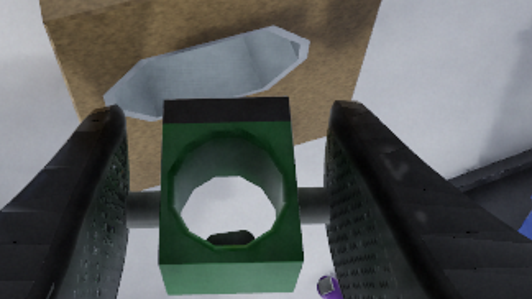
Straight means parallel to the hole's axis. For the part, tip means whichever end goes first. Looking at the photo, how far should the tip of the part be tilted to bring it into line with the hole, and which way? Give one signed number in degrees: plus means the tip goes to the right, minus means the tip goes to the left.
-15°
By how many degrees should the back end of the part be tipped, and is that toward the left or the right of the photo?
15°, toward the right.
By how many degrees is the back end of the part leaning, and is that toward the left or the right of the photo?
15°, toward the left.
